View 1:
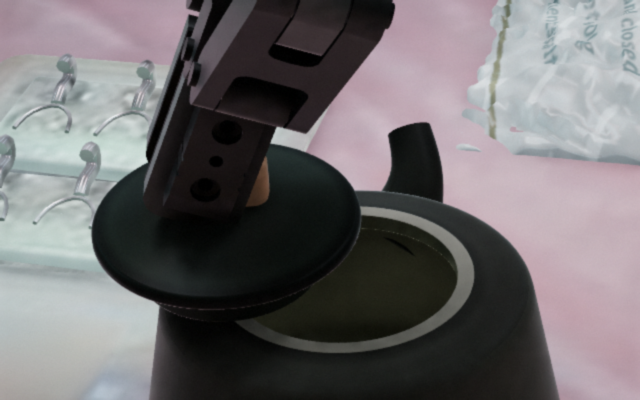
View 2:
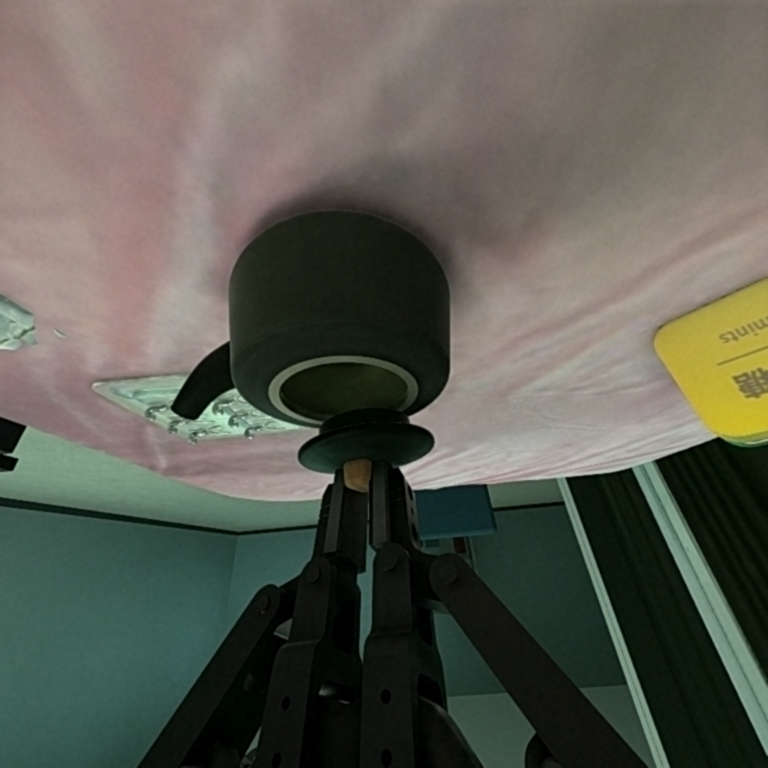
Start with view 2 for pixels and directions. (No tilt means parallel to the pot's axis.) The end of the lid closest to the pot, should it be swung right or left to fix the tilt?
It should be swung right.
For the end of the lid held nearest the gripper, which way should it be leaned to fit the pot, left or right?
left
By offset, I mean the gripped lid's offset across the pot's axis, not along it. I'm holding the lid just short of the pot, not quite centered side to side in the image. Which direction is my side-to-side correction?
Leftward.
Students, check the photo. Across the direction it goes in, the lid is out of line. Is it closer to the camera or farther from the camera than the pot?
Farther
